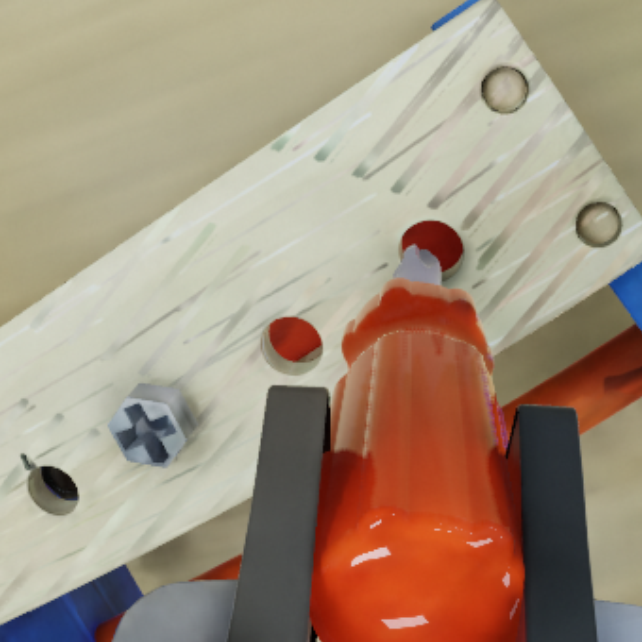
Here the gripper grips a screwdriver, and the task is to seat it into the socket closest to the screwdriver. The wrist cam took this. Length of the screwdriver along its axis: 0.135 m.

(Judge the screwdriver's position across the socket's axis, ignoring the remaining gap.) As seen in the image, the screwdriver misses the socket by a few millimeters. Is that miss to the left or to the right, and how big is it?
To the left, 3.1 mm

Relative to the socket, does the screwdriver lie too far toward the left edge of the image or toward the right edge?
It lies too far toward the left edge.

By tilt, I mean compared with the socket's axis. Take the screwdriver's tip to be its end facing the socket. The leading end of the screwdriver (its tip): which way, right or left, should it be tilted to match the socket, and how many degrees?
Right, 4°

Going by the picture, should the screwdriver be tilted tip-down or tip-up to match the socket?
tip-down

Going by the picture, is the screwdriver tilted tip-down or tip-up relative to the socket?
tip-up
